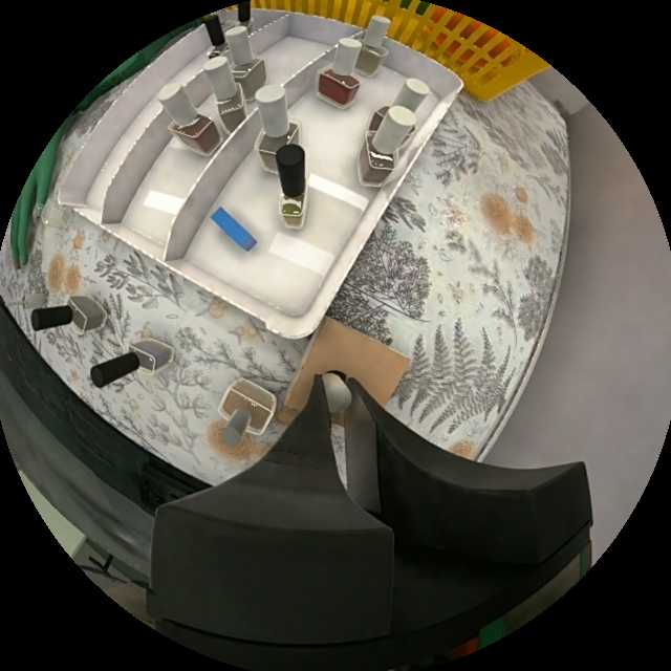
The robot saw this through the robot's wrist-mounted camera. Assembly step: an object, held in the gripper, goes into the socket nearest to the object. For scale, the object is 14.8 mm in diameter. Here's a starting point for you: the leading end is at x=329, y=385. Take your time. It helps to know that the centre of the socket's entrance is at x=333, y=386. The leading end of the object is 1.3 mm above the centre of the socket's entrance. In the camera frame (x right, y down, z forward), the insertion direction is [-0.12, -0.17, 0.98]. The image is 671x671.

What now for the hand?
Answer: Swing the object's rear end 3° to the left and 8° away from the viewer, pivoting on its leading end. Shift the object 2.1 mm to the right. Then push it straight in.

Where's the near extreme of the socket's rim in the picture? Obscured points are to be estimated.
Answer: x=329, y=370

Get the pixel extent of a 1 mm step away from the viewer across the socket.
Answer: 1.5

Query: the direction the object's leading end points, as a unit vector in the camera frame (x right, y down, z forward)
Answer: [-0.13, -0.02, 0.99]

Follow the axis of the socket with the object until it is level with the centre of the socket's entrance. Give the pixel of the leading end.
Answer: x=329, y=384

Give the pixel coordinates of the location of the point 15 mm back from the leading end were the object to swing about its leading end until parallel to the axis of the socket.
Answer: x=332, y=396
